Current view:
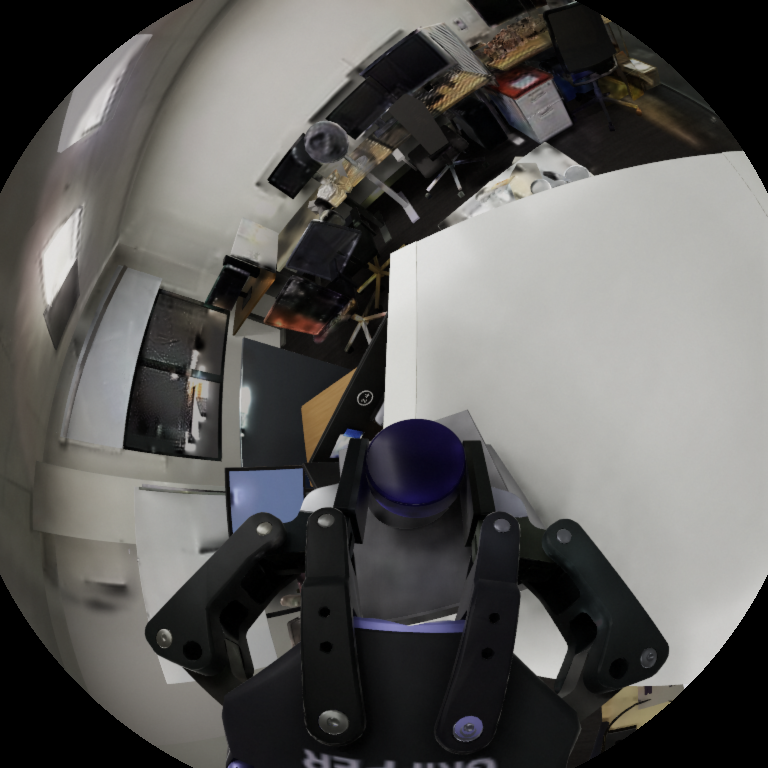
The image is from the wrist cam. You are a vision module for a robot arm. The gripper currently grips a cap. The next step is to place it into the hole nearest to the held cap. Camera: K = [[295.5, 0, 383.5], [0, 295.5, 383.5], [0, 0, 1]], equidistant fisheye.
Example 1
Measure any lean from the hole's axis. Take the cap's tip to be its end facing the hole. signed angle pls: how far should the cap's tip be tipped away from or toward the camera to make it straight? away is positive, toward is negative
-9°

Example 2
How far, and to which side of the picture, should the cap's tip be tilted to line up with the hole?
9° to the right

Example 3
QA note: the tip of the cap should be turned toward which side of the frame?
Right
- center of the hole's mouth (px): (410, 486)
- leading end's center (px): (415, 474)
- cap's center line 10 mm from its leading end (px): (415, 464)
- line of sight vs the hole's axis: 31 deg
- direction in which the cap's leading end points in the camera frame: [0.08, 0.69, 0.72]
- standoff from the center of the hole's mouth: 9 mm
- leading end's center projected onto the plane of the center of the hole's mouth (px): (419, 484)
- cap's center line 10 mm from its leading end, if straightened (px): (410, 462)
